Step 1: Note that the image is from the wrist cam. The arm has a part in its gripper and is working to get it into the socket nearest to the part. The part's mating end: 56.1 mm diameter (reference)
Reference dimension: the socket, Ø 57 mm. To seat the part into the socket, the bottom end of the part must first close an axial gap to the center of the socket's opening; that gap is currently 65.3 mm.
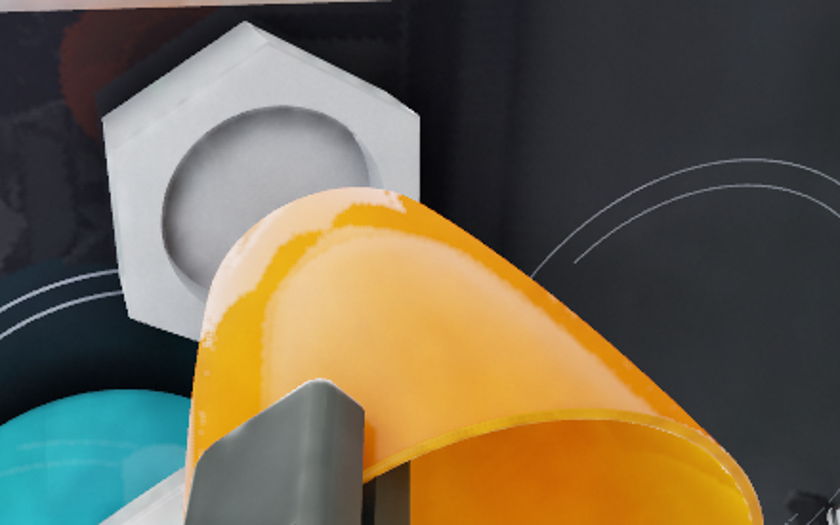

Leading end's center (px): (337, 302)
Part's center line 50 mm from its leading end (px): (421, 489)
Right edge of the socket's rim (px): (384, 205)
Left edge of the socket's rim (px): (161, 229)
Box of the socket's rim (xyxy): [161, 106, 384, 320]
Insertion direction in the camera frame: [-0.30, -0.35, 0.89]
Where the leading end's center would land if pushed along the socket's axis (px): (263, 191)

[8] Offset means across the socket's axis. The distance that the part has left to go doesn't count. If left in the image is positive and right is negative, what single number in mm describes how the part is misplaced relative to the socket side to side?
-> +3.1 mm

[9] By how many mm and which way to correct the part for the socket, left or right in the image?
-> 3.1 mm right

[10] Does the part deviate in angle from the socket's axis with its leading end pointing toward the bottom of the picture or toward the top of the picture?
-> Up

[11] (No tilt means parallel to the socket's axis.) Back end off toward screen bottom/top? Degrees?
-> Toward screen bottom, 10°

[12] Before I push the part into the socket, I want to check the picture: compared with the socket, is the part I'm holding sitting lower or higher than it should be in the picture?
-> higher

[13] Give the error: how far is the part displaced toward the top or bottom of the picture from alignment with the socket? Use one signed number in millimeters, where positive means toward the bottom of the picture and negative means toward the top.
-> -7.0 mm
